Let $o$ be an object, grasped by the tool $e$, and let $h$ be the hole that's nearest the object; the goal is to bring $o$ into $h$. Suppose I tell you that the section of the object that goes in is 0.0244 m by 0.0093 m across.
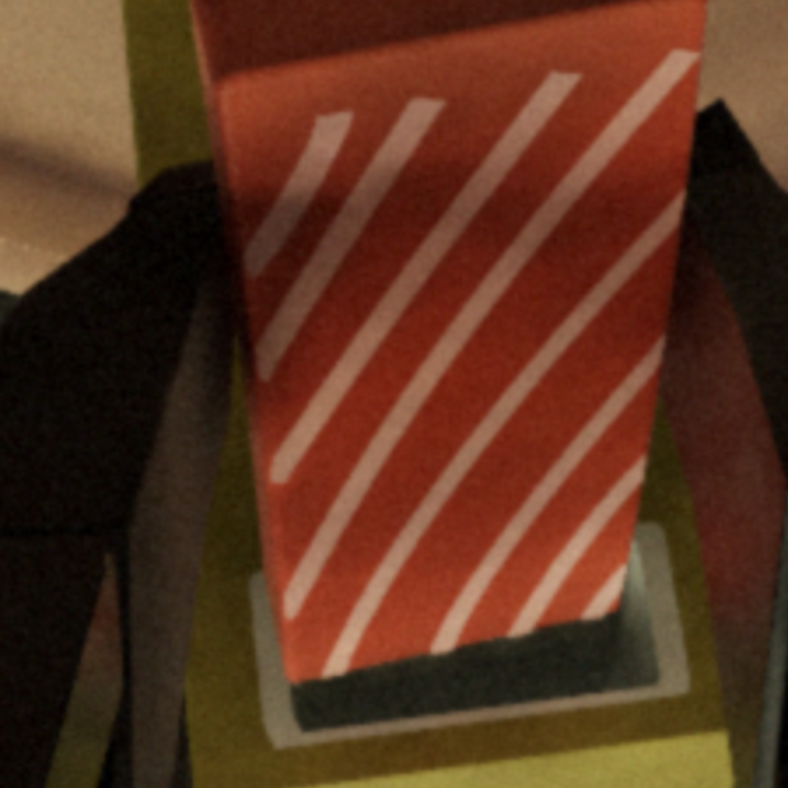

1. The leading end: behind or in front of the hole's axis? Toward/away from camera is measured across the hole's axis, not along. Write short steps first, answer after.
Leading end at x=442, y=597, hole at x=469, y=632
Gap along the axis ≈ 3.1 mm
Pushed straight in, it lands at x=441, y=611
Its miss has a component of 20.1 px away from the viewer
Scale that way ≈ 13.1 px/mm
Offset = 20.1 / 13.1 = 1.5 mm
So: Behind
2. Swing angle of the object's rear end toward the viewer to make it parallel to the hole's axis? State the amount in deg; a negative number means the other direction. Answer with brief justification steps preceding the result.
If it were straight, the object would be seen about 20° from end-on
It's seen about 22° from end-on
Its rear end leans 22 - 20 = 2° away from the viewer, so its leading end points toward the viewer
So: +2
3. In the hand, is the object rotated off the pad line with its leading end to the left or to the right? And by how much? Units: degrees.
0°
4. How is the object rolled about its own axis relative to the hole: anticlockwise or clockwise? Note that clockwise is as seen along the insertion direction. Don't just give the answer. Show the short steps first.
Across its leading end, its midline runs from x=275, y=634 to x=605, y=561
Matched to the hole, that would run from x=273, y=618 to x=608, y=575
So it's rolled about 6° anticlockwise
So: Anticlockwise
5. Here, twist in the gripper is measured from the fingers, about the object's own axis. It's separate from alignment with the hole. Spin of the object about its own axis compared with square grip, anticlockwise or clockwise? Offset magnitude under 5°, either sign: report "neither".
Anticlockwise
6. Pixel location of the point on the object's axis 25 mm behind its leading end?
x=443, y=451
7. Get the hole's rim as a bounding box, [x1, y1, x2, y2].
[277, 535, 662, 733]
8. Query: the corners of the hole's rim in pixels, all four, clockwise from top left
x=277, y=580, x=636, y=535, x=662, y=684, x=294, y=733
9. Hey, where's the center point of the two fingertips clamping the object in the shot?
x=447, y=165
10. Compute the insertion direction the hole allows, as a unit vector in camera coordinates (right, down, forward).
[-0.06, 0.46, 0.88]
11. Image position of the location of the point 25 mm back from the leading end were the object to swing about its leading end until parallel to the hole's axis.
x=446, y=465
